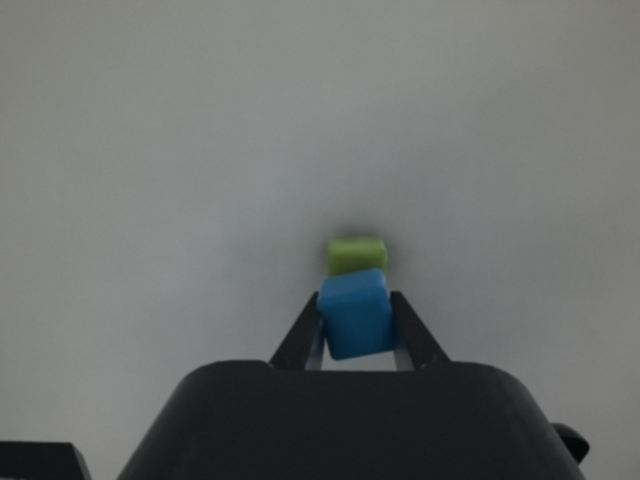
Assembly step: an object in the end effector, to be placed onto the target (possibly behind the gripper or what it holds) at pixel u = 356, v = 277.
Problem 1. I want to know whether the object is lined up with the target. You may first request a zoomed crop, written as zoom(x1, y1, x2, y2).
zoom(300, 230, 430, 360)
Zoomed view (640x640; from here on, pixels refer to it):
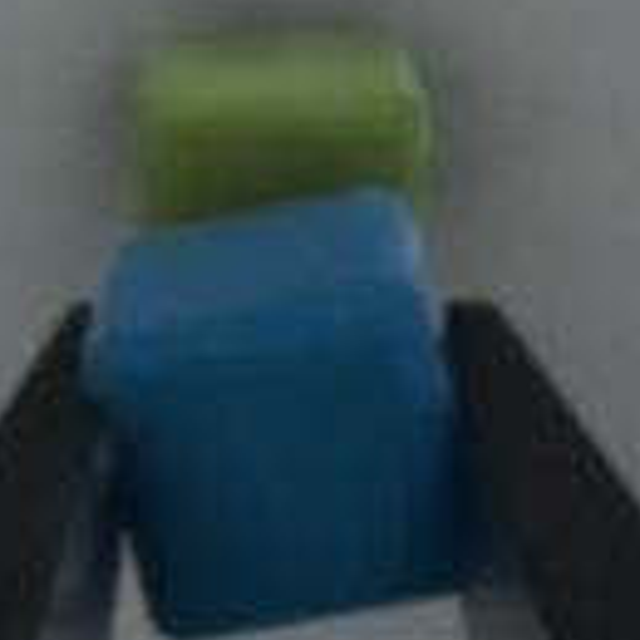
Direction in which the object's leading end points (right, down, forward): [0.08, -0.24, 0.97]
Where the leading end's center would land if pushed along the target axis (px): [278, 298]
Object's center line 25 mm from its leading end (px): [285, 472]

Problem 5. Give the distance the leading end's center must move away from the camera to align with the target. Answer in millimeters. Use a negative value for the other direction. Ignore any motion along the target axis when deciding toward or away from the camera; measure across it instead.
-6.4

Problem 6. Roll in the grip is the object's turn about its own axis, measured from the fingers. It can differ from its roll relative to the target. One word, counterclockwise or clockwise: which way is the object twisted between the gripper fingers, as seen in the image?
counterclockwise

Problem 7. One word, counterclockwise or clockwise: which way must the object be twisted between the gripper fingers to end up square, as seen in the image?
clockwise
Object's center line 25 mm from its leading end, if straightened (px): [287, 471]
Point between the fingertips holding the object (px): [254, 346]
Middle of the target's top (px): [278, 232]

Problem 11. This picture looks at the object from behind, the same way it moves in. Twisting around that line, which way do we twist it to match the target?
Clockwise.
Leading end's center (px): [281, 342]
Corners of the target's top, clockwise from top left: [141, 98], [424, 105], [412, 363], [139, 354]
